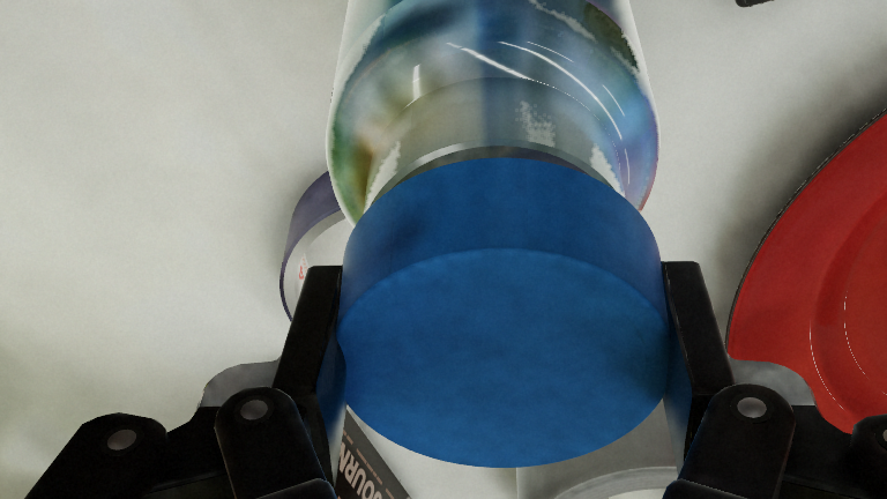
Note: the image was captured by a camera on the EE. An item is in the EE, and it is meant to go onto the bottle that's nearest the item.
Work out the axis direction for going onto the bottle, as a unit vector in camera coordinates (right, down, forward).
[0.01, -0.65, 0.76]
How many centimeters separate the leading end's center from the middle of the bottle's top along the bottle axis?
0.70 cm
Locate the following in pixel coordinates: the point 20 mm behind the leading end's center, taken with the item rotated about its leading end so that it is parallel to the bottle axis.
(503, 357)
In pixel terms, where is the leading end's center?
(500, 279)
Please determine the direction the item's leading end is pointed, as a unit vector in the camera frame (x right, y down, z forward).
[0.04, -0.70, 0.72]
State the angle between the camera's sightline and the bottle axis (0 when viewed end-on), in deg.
41 deg
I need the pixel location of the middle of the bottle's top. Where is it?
(495, 250)
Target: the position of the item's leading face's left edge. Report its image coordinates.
(344, 282)
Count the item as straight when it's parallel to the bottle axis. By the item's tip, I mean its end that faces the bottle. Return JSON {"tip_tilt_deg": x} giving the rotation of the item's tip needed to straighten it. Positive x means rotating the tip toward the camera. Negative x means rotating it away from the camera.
{"tip_tilt_deg": -3}
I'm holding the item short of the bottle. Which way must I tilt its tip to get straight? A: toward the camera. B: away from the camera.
B
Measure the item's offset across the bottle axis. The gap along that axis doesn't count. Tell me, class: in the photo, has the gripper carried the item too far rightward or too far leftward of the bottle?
It has carried it too far rightward.
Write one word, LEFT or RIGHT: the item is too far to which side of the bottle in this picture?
RIGHT
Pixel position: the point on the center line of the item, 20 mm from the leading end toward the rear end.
(501, 362)
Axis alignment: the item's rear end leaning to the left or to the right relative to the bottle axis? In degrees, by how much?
Left, 1 deg
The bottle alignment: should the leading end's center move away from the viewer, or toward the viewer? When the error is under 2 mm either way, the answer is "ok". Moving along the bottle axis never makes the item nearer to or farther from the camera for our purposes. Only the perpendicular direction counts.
ok
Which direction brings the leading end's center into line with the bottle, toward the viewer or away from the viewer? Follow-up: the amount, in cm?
Toward, 0.13 cm
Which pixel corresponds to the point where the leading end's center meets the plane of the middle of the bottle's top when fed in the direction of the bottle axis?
(499, 255)
